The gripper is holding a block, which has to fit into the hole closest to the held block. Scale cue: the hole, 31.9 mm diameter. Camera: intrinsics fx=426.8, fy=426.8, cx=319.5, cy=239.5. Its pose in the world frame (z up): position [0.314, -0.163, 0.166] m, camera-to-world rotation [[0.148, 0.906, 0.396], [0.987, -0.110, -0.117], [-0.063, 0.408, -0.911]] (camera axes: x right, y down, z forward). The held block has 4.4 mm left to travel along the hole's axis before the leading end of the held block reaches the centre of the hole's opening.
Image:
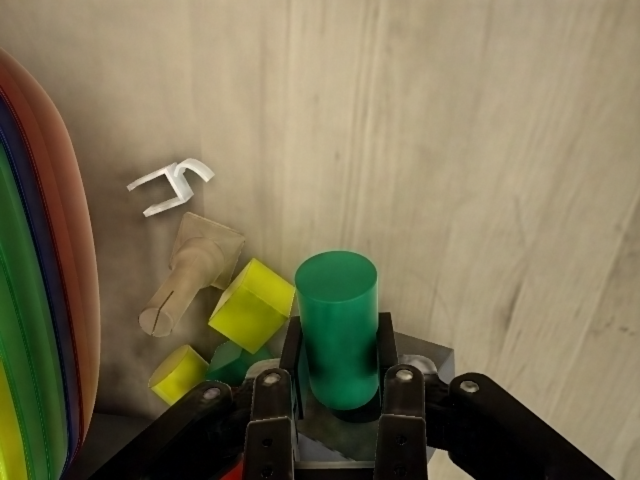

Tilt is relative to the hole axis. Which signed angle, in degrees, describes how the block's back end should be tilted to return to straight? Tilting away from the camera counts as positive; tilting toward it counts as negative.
+11°

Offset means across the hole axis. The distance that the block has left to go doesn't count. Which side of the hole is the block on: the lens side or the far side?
the far side

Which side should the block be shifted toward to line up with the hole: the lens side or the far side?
the lens side

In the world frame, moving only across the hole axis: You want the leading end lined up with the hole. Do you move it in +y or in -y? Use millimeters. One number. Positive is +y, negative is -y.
+6.6

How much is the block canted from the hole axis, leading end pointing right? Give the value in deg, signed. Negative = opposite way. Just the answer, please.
-3

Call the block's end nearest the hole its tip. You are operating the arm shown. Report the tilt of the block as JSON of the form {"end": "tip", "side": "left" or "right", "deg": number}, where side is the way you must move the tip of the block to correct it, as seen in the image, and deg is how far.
{"end": "tip", "side": "right", "deg": 3}

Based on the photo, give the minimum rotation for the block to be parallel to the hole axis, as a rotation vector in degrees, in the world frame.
[0, -10, 4]

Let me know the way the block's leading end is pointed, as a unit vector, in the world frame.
[0.98, -0.07, -0.18]

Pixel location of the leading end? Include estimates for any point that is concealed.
[344, 380]

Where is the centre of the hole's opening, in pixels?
[360, 393]

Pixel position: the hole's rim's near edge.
[365, 422]

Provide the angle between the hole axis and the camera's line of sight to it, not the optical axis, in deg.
46°

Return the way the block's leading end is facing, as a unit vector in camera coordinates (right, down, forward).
[0.09, 0.83, 0.56]

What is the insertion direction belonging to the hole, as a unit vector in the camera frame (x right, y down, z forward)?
[0.15, 0.91, 0.40]

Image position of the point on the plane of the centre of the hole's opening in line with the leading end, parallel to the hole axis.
[345, 388]

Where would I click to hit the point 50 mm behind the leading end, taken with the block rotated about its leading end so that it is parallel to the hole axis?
[328, 280]
